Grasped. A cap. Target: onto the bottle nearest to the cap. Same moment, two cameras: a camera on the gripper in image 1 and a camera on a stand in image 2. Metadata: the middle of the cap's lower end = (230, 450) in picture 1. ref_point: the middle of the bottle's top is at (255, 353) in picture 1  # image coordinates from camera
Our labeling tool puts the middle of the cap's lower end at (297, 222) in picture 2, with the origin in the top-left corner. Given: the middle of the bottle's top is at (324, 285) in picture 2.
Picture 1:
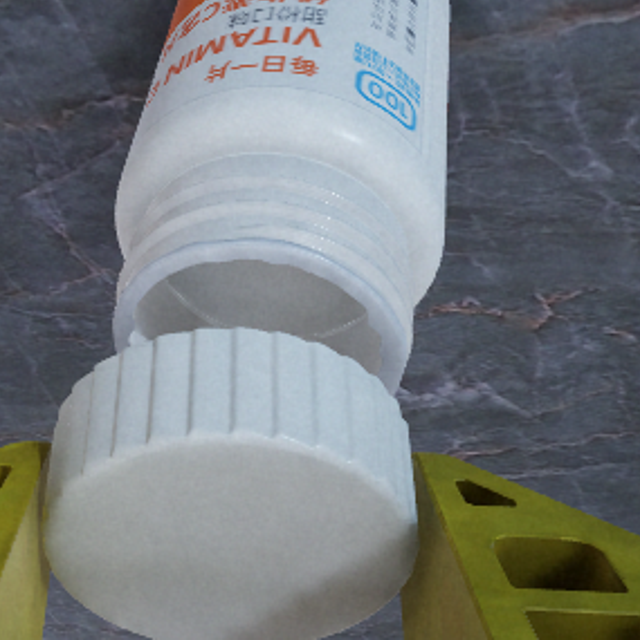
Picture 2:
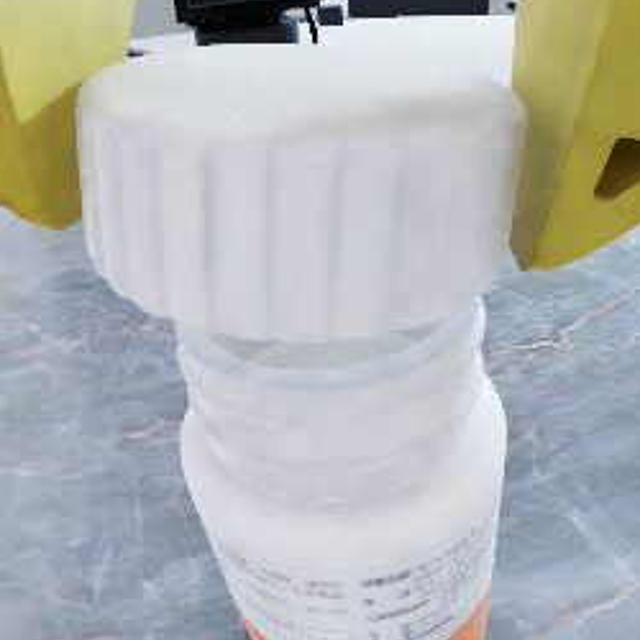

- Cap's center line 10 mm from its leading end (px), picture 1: (229, 520)
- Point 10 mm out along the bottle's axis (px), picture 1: (244, 416)
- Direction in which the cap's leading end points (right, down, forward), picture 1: [0.05, -0.69, 0.73]
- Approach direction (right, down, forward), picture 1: [0.17, -0.69, 0.70]
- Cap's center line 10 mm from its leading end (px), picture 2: (300, 125)
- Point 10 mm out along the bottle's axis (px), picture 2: (316, 205)
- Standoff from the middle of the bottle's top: 10.8 mm
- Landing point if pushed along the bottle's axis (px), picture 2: (308, 312)
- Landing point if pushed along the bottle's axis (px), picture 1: (242, 382)
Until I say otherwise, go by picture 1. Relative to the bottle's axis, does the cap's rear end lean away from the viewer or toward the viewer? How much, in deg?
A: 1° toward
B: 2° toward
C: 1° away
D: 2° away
B
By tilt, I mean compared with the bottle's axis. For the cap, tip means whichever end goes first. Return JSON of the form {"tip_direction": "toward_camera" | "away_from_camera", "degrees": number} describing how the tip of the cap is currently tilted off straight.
{"tip_direction": "away_from_camera", "degrees": 2}
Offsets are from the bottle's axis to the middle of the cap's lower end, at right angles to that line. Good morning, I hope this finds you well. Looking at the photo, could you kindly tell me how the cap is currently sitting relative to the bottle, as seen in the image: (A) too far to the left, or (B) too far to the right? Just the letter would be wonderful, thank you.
A
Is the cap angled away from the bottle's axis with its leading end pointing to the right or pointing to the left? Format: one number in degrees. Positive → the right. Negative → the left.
-7
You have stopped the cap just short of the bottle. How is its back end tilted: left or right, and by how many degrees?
Right, 7°
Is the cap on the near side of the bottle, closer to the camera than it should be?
No
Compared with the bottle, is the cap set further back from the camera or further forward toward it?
Further back
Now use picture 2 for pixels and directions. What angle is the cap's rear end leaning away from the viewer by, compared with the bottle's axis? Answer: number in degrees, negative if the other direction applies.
0
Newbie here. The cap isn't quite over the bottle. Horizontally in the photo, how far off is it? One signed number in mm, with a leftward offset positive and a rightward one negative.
+2.2 mm
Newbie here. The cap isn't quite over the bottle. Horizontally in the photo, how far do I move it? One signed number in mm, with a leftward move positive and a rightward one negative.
-2.2 mm
